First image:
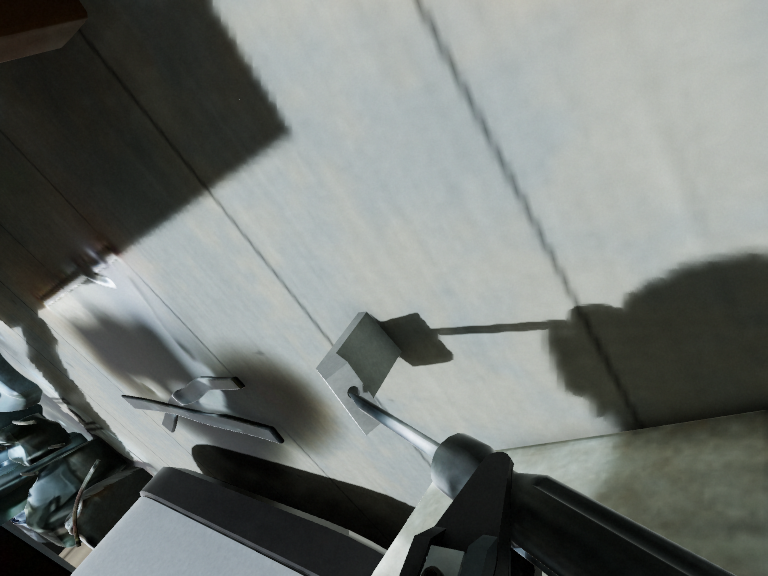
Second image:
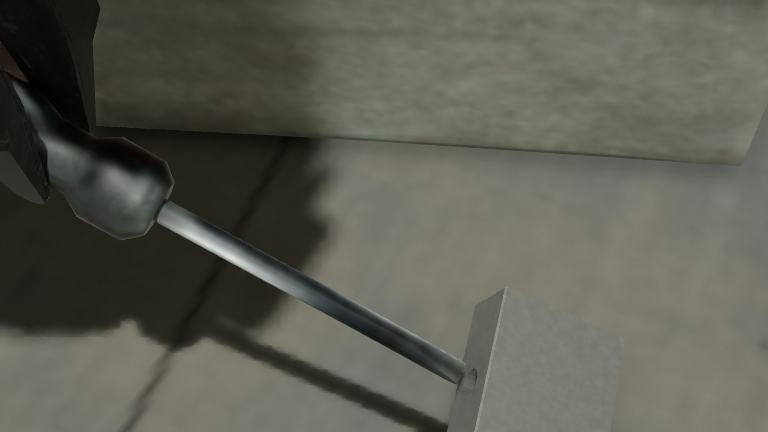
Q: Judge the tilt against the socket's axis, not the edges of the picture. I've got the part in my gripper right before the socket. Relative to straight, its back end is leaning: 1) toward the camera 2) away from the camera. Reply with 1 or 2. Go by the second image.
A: 2

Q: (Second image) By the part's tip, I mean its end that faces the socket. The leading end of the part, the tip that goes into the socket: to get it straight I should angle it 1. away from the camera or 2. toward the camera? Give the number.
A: 1

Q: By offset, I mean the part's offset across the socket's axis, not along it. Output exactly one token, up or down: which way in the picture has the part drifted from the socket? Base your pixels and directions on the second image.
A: up

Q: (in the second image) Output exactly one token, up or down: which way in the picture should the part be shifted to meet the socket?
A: down

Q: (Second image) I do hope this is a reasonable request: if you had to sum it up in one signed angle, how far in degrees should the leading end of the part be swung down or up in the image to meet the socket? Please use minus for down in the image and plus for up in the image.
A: +7°

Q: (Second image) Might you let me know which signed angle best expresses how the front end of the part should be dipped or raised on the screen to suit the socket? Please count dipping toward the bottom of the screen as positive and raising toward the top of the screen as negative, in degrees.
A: -7°

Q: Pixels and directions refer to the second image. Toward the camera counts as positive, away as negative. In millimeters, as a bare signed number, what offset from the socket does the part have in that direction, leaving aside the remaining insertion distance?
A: 2.0

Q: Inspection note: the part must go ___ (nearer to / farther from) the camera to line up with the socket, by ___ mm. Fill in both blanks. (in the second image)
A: Farther from, 2.0 mm

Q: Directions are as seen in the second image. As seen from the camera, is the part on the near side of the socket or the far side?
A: near
